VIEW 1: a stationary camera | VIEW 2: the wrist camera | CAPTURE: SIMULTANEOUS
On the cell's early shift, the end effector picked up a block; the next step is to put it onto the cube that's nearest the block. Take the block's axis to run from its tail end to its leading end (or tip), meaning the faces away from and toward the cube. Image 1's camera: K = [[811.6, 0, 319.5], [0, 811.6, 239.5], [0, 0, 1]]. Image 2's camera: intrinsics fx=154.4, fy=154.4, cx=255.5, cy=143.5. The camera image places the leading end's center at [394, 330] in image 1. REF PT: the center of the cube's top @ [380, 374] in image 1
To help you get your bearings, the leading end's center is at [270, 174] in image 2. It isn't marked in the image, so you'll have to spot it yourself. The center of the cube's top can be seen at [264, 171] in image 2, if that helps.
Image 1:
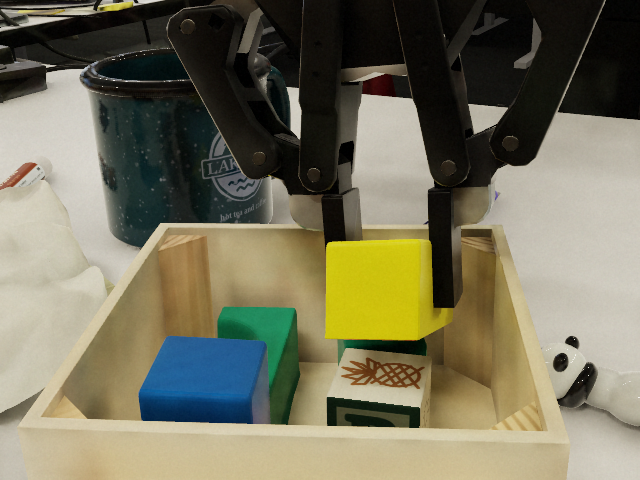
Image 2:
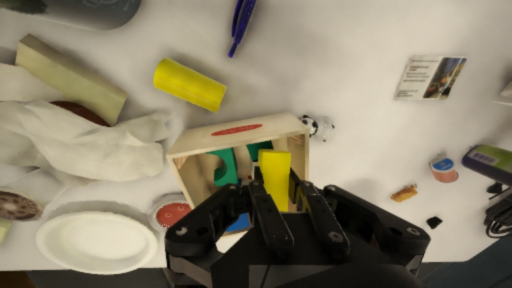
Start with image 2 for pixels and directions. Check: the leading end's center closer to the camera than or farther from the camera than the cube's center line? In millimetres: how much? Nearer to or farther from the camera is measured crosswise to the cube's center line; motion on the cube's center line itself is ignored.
closer, 3.7 mm

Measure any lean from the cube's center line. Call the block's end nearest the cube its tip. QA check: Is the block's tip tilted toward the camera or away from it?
The tip is tilted 24° away from the camera.

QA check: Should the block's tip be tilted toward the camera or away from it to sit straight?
The tip should be tilted 24° toward the camera.

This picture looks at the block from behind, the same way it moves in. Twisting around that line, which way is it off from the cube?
Clockwise.
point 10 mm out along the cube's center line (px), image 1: [380, 348]
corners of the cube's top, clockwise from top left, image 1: [345, 346], [433, 355], [421, 407], [323, 396]
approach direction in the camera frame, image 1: [0.04, 0.92, 0.40]
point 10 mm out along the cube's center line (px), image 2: [266, 176]
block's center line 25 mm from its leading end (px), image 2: [273, 181]
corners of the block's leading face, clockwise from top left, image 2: [258, 149], [283, 149], [281, 199], [256, 199]
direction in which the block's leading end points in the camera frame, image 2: [-0.06, -0.06, 1.00]
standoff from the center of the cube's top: 14.3 mm
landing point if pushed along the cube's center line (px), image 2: [267, 167]
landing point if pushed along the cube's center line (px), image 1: [394, 367]
